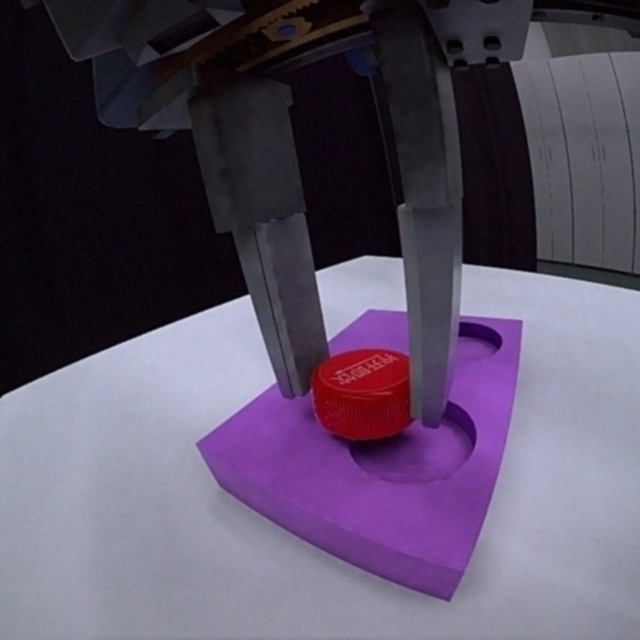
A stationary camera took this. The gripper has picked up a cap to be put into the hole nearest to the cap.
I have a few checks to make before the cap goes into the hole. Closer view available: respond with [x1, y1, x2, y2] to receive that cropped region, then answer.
[240, 310, 540, 610]
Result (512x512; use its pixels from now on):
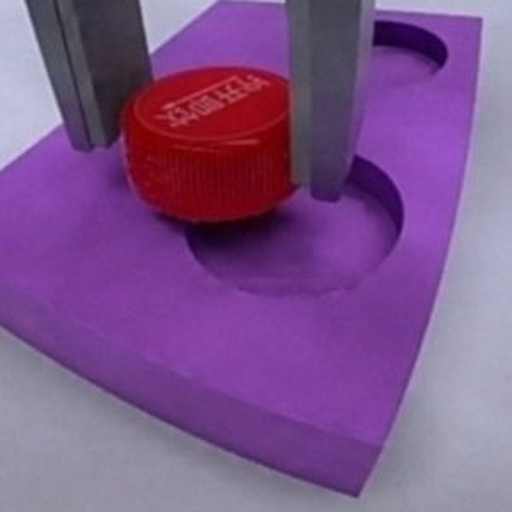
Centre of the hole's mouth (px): x=293, y=209
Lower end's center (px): x=218, y=166
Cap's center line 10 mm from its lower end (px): x=214, y=113
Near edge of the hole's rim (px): x=305, y=296
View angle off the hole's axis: 46.5 deg
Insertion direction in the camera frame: [0.18, 0.92, 0.35]
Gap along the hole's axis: 5.1 mm
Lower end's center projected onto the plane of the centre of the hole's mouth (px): x=221, y=189

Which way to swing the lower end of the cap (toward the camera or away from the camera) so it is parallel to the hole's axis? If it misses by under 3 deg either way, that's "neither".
Away

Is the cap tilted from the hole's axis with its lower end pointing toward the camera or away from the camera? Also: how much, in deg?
Toward, 4.8 deg

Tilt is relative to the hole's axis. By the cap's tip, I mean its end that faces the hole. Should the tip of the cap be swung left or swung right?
It should be swung right.

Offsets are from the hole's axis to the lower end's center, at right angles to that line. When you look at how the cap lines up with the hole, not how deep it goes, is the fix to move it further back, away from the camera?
No

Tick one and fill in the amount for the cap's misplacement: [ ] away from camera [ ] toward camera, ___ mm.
Away from camera, 6.9 mm
